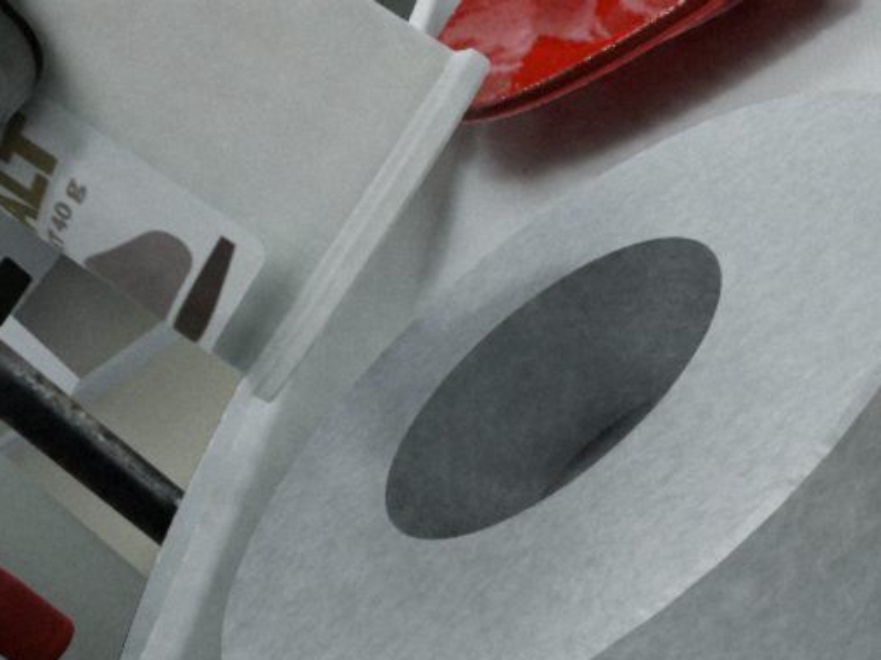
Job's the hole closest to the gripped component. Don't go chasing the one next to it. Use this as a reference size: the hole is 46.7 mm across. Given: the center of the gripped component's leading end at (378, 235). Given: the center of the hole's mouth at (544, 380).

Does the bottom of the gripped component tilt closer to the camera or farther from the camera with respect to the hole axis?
Closer
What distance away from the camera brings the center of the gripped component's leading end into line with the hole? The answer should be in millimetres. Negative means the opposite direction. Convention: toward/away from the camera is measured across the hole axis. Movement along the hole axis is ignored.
-10.3
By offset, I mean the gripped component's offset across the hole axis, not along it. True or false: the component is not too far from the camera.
False
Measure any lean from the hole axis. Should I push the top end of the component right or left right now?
Right
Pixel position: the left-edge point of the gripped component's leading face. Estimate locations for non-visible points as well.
(270, 402)
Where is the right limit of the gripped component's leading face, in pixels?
(490, 62)
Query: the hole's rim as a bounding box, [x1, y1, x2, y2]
[385, 237, 721, 539]
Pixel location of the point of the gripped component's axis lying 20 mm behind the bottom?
(222, 129)
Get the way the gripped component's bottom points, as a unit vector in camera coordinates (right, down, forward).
[0.82, 0.52, 0.24]
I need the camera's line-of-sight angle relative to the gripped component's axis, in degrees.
88
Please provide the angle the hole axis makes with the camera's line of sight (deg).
67
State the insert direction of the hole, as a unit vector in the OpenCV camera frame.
[0.60, 0.66, 0.46]
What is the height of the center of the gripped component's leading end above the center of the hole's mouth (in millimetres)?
22.1
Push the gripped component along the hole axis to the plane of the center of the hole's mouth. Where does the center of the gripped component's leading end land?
(500, 373)
